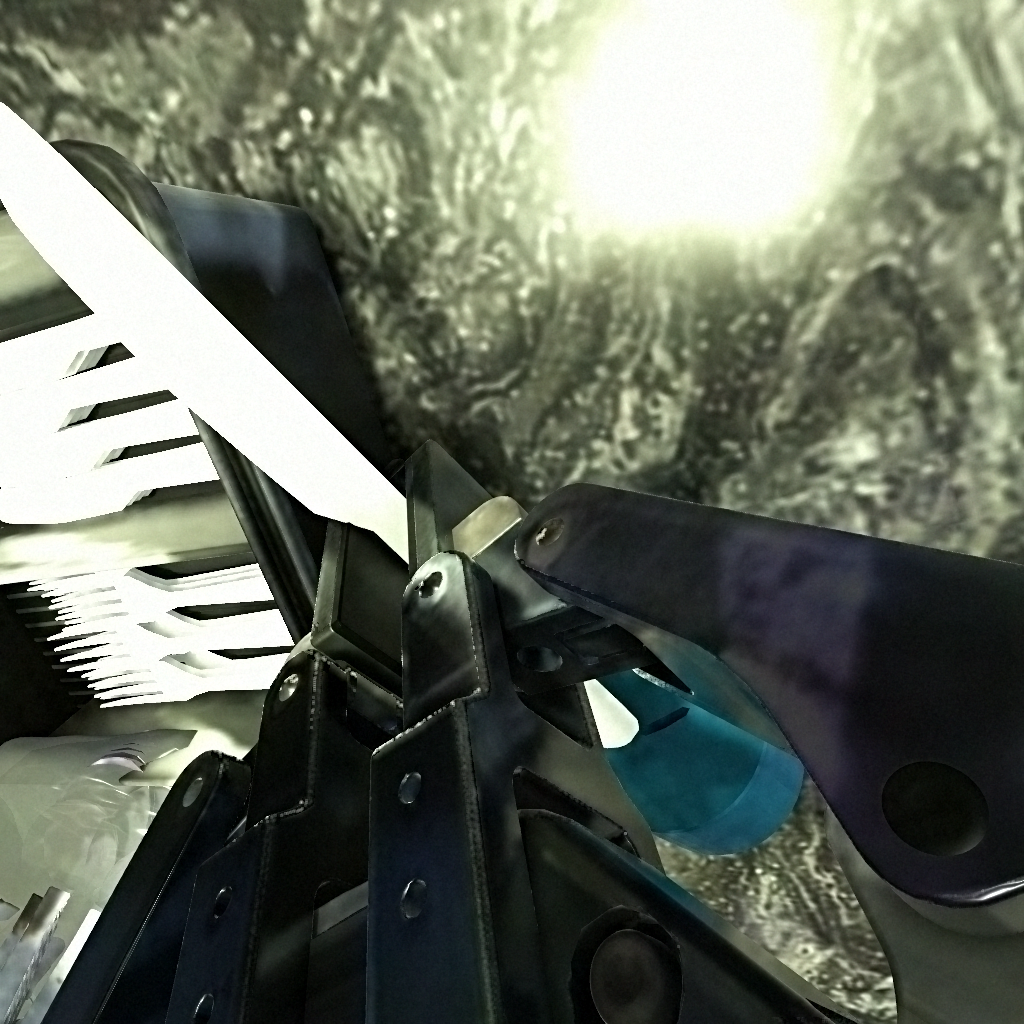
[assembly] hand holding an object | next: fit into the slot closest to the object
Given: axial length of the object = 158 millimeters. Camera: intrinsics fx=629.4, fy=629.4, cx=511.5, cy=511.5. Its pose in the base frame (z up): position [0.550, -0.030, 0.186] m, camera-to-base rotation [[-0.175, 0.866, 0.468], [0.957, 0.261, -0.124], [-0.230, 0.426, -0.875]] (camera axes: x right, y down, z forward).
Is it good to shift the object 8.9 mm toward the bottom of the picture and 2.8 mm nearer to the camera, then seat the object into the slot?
No. That move goes the wrong way. Swing the object's tail end 7.2° toward the bottom of the picture and 12.6° nearer to the camera, pivoting on its leading end. Shift the object 8.9 mm toward the top of the picture and 2.8 mm nearer to the camera. Then slide it straight in.

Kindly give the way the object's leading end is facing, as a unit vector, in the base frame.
[0.65, 0.72, -0.23]

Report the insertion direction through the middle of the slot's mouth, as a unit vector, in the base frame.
[0.64, 0.62, -0.46]

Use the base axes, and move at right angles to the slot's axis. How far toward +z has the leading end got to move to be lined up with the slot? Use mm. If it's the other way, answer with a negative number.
-3.8
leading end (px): [625, 742]
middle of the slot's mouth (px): [664, 722]
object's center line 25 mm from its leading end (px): [561, 683]
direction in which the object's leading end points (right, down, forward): [0.63, 0.66, 0.42]
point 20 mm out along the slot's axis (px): [624, 693]
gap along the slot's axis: 5.7 mm
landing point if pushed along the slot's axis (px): [636, 749]
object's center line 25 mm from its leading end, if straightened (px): [568, 707]
